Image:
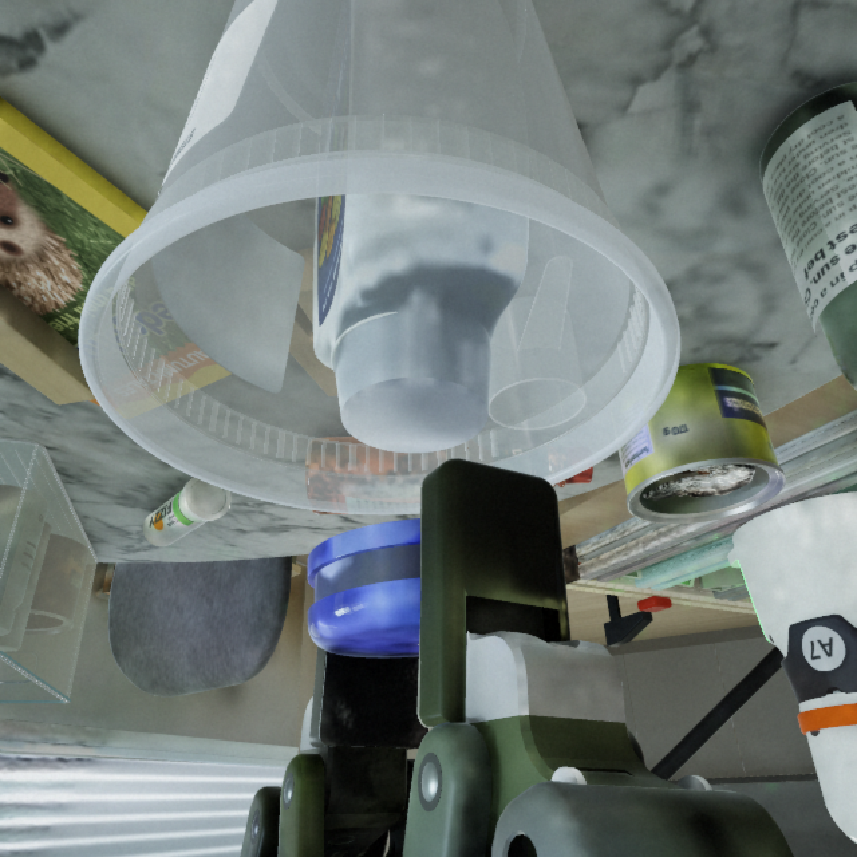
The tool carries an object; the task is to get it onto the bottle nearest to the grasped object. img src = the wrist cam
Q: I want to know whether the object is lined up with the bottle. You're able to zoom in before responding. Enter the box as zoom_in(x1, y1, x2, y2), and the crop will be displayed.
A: zoom_in(190, 250, 580, 640)
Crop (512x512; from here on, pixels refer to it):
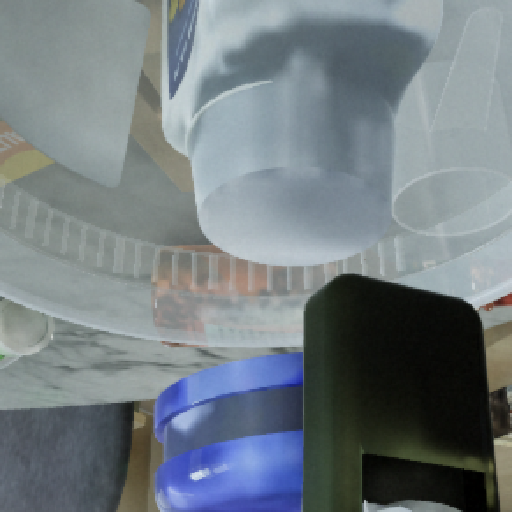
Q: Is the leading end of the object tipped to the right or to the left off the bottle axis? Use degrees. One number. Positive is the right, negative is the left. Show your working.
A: Leading end at (302, 399)
10 mm back along its center line: (308, 472)
If it were straight, that would be at (304, 472)
The difference has a component of 3.7 px to the right
At about 7.58 px/mm, that's 3.7 / 7.58 = 0.5 mm
Its tail end leans asin(0.5 / 10) = 3° that way, so its leading end points to the left
Answer: -3
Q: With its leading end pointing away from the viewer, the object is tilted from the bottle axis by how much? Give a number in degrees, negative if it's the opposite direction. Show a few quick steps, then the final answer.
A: If it were straight, the object would be seen about 71° from end-on
It's seen about 74° from end-on
Its tail end leans 74 - 71 = 3° away from the viewer, so its leading end points toward the viewer
Answer: -3
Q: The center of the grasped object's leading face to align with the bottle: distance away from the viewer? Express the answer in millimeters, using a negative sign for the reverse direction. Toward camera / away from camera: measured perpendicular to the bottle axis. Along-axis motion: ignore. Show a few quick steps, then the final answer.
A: Leading end at (302, 399), bottle at (295, 221)
Gap along the axis ≈ 30.0 mm
Pushed straight on, it lands at (297, 212)
Its miss has a component of 9.0 px toward the viewer
Scale that way ≈ 3.29 px/mm
Offset = 9.0 / 3.29 = 2.7 mm
Answer: 2.7
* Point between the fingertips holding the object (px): (314, 345)
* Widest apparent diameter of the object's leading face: 294 px
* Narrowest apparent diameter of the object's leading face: 84 px
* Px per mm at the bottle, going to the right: 6.4
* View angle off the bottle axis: 59°
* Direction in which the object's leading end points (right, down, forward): [-0.08, -0.89, 0.45]
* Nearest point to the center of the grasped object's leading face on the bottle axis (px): (300, 405)
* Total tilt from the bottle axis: 4°
